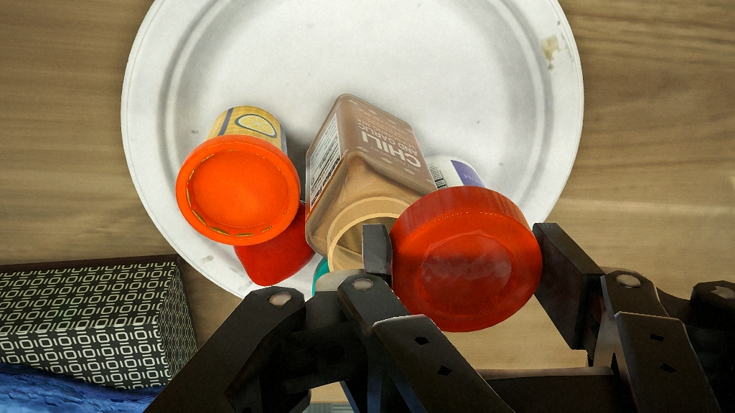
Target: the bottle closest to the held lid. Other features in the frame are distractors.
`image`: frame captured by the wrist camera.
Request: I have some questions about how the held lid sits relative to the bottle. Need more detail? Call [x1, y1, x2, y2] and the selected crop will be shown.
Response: [270, 50, 620, 400]
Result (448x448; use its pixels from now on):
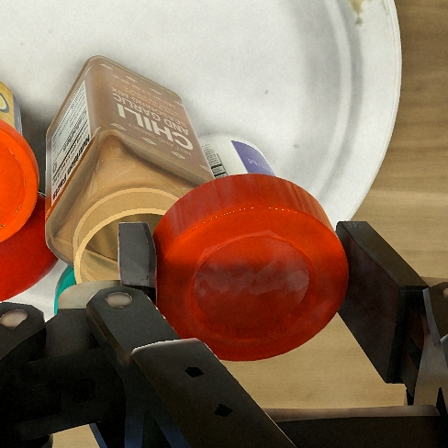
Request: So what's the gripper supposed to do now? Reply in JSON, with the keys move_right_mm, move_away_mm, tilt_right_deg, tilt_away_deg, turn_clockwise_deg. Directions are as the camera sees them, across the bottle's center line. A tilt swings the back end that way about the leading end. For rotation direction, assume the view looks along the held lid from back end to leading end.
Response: {"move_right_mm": -24.7, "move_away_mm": 9.3, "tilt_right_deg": 3, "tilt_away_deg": 1, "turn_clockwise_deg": 0}
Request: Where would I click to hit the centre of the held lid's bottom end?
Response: [240, 254]
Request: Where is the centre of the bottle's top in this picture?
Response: [142, 266]
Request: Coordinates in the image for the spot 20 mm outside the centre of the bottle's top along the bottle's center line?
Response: [151, 313]
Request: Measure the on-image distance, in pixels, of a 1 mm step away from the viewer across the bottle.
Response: 3.0
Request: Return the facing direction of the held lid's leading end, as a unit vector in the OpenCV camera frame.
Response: [-0.04, -0.49, 0.87]
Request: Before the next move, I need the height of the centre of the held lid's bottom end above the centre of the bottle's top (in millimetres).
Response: 19.6 mm
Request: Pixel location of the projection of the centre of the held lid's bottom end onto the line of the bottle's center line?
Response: [151, 312]
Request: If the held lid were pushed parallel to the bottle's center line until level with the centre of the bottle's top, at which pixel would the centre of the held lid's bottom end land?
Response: [222, 212]
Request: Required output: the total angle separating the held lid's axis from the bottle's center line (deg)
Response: 3 deg
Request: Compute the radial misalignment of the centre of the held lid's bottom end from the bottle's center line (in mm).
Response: 26.4 mm
